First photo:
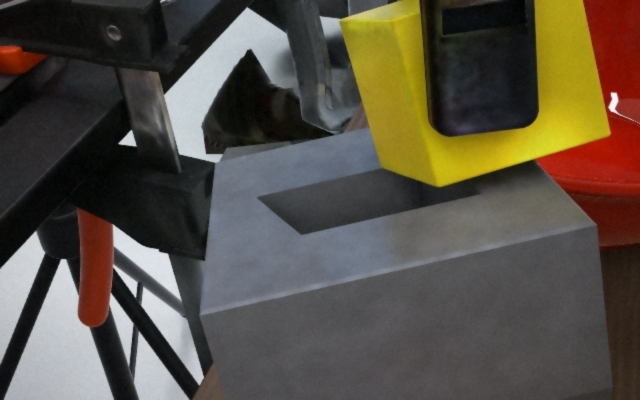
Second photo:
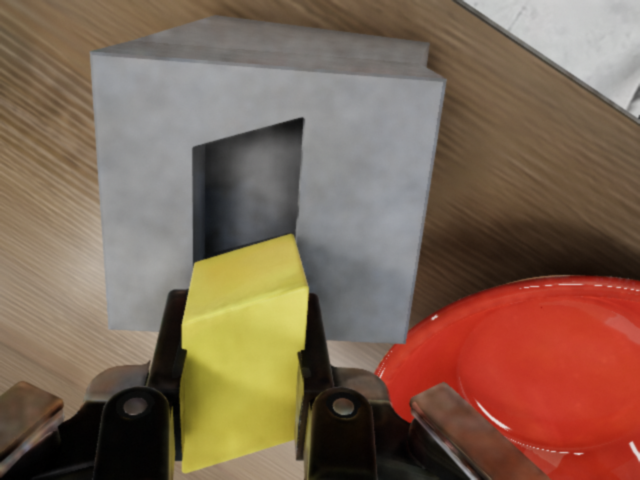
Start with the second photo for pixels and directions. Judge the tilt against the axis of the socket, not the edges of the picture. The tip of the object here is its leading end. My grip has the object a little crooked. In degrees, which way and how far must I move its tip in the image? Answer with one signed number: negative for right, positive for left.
-3.6°
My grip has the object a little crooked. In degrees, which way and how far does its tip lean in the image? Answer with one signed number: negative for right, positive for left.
3.6°
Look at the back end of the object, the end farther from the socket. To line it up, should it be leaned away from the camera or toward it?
Away
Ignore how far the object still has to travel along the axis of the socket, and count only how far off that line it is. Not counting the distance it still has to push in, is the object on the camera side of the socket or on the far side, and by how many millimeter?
On the far side, 30.4 mm.
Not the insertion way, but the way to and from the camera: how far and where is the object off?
30.4 mm too far from the camera
